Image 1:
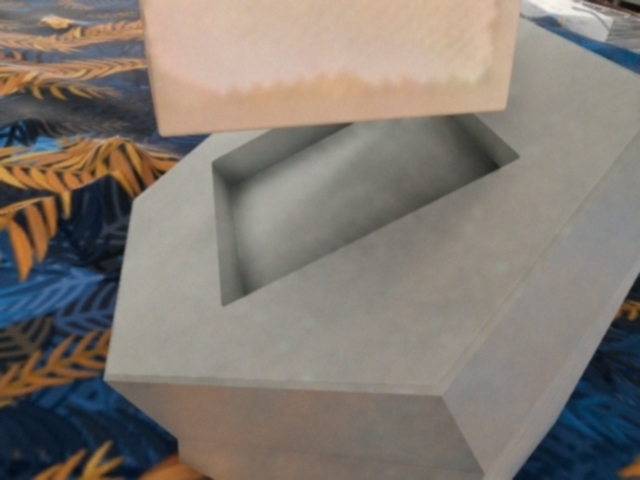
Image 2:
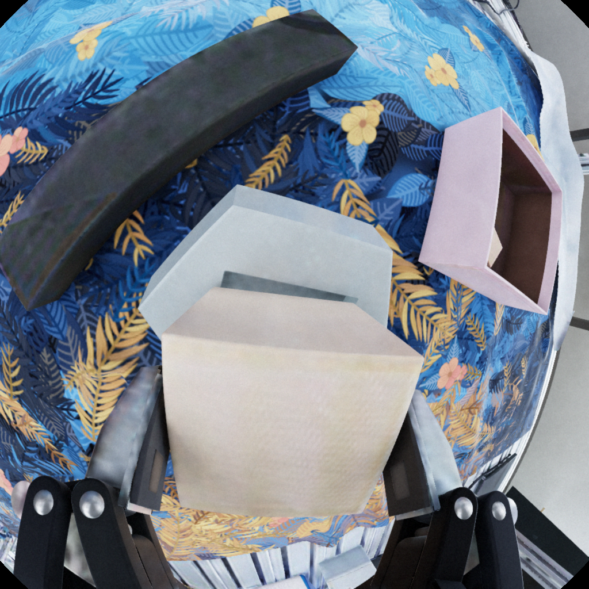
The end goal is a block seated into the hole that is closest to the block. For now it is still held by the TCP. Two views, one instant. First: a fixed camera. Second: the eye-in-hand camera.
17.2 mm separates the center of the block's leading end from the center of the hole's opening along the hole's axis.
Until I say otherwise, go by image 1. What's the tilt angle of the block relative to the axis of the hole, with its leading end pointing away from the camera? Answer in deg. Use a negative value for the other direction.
-11
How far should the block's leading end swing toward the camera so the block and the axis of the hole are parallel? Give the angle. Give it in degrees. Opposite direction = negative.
-11
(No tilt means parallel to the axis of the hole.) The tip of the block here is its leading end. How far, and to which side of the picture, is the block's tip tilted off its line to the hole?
27° to the left
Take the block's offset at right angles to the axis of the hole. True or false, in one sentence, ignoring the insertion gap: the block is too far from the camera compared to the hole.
True, it is too far from the camera.
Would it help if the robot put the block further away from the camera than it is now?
No
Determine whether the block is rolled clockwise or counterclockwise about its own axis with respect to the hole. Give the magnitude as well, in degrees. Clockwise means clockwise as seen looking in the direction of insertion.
counterclockwise, 9°
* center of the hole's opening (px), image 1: [331, 159]
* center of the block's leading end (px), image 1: [300, 92]
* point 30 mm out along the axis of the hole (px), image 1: [269, 41]
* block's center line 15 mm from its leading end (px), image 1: [299, 15]
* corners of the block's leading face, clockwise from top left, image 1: [149, 79], [376, 68], [507, 111], [159, 138]
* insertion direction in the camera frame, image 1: [0.42, 0.68, 0.60]
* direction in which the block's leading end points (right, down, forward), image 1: [0.00, 0.90, 0.43]
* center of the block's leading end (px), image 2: [276, 361]
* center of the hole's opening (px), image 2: [275, 334]
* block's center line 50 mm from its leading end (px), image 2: [282, 436]
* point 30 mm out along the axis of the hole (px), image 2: [281, 387]
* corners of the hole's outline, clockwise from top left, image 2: [224, 270], [359, 298], [308, 374], [205, 362]
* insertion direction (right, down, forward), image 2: [-0.13, -0.64, 0.76]
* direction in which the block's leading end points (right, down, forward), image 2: [-0.10, -0.19, 0.98]
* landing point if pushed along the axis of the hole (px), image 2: [273, 332]
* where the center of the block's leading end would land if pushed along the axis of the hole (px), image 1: [333, 156]
